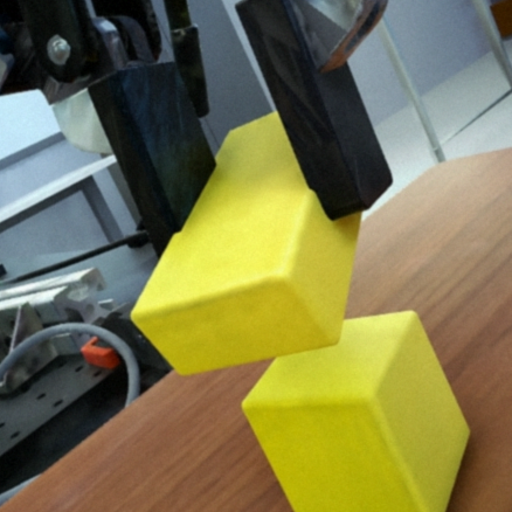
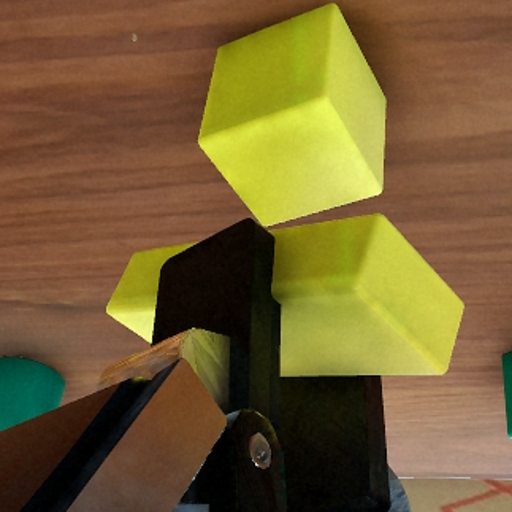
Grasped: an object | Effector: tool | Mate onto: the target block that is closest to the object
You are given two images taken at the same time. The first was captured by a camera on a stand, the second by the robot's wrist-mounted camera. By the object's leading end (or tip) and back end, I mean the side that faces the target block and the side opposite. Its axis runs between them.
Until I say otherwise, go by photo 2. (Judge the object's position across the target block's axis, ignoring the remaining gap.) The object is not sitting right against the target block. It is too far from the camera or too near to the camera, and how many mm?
Too far from the camera, by 2.6 mm.
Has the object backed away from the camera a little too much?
Yes
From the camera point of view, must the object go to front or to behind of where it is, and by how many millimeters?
To front, 2.6 mm
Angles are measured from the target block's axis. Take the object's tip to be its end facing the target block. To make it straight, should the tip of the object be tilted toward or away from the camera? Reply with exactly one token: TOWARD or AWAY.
AWAY
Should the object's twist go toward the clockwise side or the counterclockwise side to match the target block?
clockwise
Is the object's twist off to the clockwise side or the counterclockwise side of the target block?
counterclockwise
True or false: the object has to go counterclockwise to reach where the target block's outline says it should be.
False.
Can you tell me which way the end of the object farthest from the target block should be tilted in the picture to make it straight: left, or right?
Right
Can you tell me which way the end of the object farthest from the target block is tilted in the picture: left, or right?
Left
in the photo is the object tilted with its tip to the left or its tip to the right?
right
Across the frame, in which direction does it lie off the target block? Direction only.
right
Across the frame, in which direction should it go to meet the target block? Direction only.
left
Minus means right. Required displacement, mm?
2.0 mm
